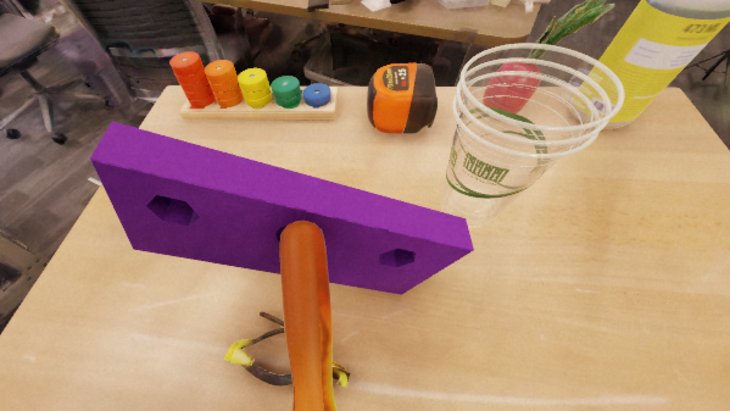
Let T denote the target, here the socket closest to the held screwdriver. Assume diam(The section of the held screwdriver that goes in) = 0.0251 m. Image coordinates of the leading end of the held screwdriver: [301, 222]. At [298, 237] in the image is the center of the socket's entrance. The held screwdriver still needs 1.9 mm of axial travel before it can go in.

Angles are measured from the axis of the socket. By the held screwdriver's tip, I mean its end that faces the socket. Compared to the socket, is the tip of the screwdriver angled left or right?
Left.

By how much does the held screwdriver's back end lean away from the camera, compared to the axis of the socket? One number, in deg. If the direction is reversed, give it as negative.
16.1

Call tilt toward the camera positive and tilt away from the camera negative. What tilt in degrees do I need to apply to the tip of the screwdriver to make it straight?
-16.1°

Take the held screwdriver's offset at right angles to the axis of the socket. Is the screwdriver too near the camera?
Yes
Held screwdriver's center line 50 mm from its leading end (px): [306, 314]
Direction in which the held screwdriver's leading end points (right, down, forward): [-0.07, -0.98, 0.21]
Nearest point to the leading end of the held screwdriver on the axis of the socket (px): [297, 240]
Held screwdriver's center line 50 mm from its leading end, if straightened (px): [294, 309]
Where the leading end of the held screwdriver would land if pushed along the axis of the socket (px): [301, 219]
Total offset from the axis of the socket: 18.6 mm
